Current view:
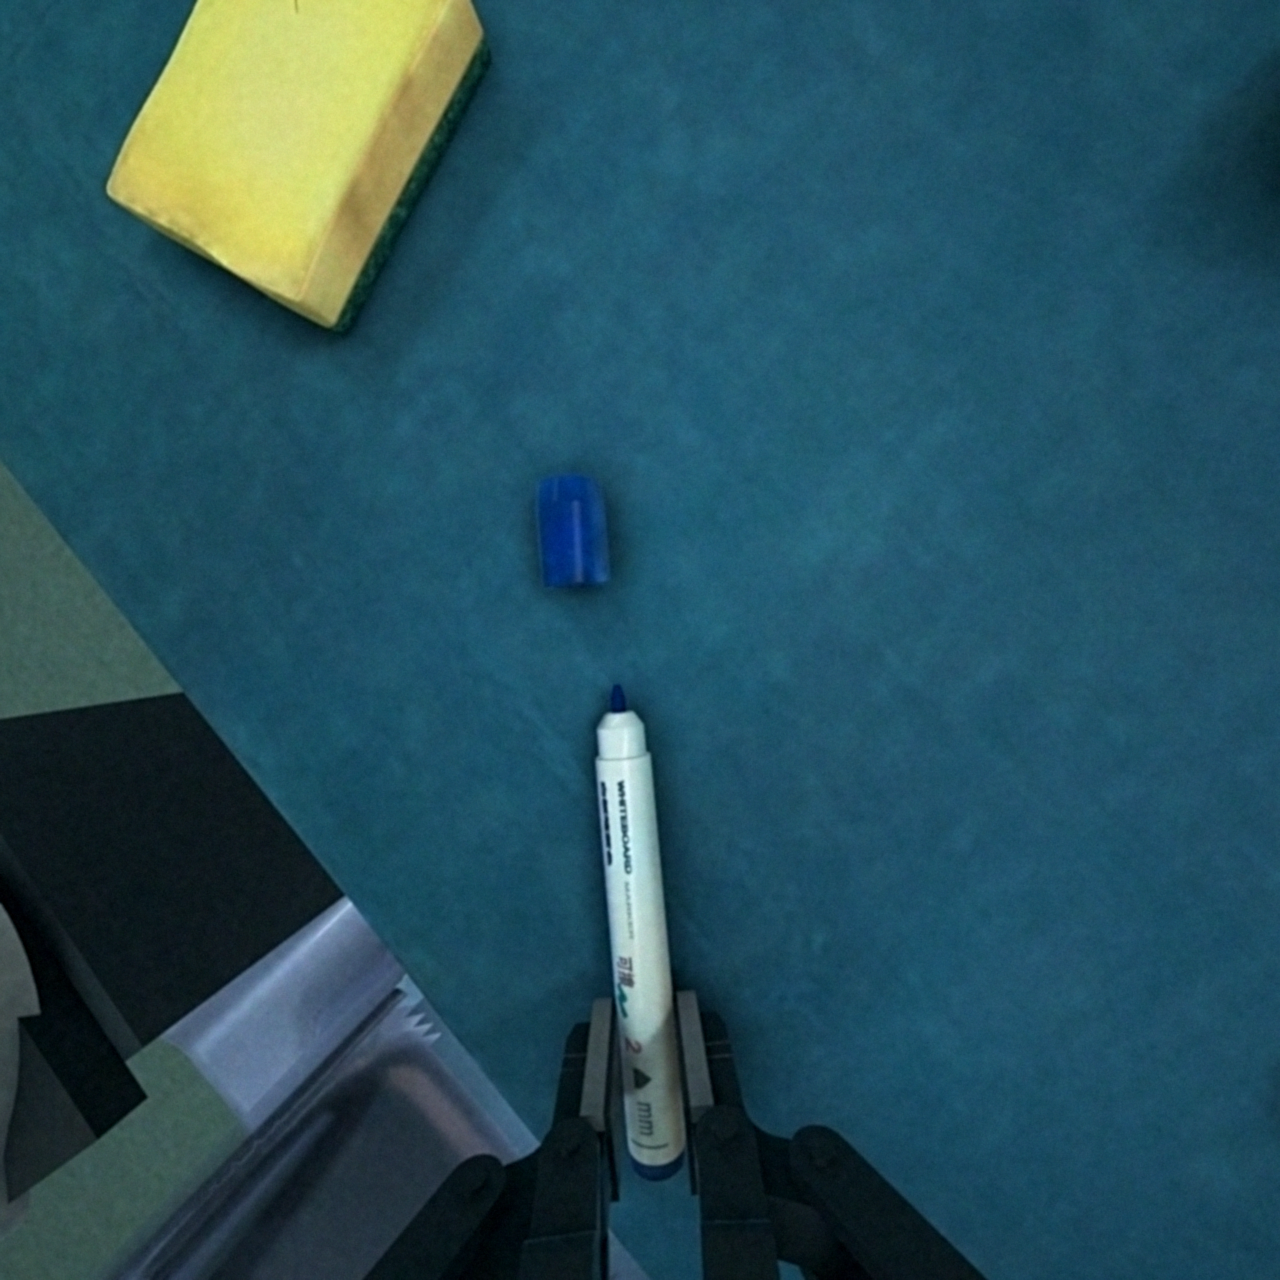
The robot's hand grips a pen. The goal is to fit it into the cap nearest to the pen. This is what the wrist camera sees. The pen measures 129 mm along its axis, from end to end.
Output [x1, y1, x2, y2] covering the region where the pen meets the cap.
[500, 530, 770, 800]
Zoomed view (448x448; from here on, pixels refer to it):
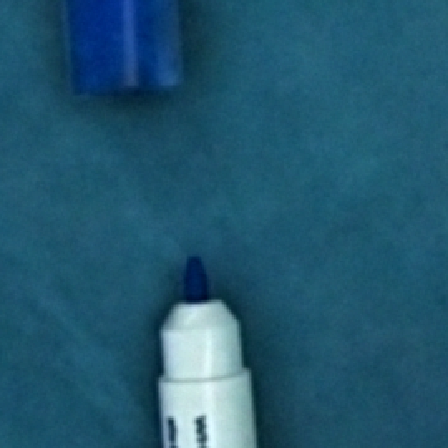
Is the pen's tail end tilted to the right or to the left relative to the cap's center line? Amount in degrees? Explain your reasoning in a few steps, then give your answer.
Leading end at (193, 256)
30 mm back along its center line: (208, 432)
If it were straight, that would be at (206, 427)
The difference has a component of 1.1 px to the right
At about 5.83 px/mm, that's 1.1 / 5.83 = 0.2 mm
Its tail end leans asin(0.2 / 30) = 0° that way
Answer: 0°
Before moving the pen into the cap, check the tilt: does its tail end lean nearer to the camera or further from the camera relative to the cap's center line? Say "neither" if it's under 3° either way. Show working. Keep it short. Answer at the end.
If it were straight, the pen would be seen about 97° from end-on
It's seen about 91° from end-on
Its tail end leans 97 - 91 = 6° nearer to the camera, so its leading end points further from the camera
Answer: nearer
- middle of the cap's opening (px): (127, 92)
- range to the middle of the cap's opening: 16.3 cm
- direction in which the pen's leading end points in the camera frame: [-0.09, -0.99, 0.06]
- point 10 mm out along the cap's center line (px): (132, 151)
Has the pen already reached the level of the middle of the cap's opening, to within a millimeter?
no
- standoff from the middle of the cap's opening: 28.8 mm
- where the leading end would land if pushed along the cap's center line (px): (180, 88)
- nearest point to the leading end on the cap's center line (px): (140, 260)
